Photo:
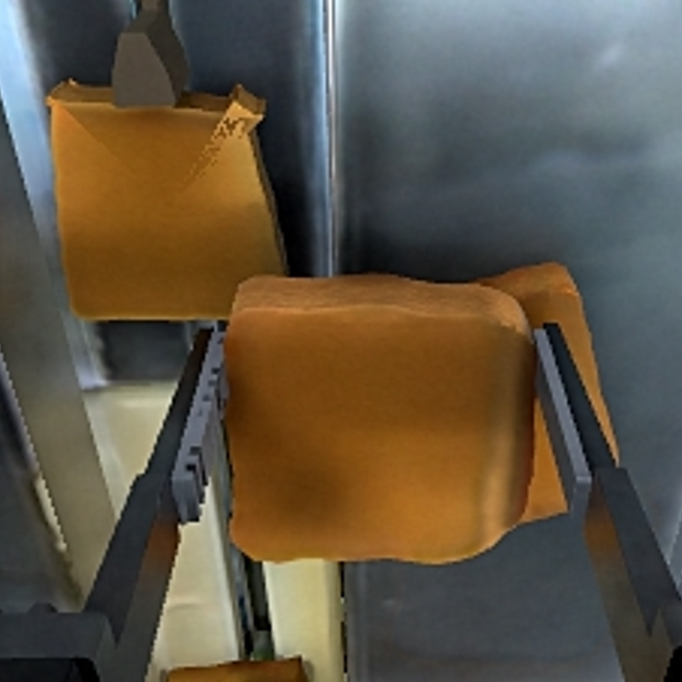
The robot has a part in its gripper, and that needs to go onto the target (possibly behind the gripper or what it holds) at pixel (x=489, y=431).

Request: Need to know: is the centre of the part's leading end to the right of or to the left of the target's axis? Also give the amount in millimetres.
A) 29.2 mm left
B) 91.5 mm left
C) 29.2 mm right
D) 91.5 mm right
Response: A

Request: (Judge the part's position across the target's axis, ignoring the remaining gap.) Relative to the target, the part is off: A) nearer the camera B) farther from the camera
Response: A

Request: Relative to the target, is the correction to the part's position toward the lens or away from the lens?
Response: Away from the lens

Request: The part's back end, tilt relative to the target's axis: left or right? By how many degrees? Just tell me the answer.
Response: Left, 2°

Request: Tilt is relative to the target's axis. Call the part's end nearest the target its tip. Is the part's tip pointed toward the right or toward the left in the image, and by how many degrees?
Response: Toward the right, 2°
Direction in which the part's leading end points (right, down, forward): [-0.02, -0.48, 0.88]
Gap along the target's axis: 5.0 mm
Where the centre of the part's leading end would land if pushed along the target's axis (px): (379, 396)
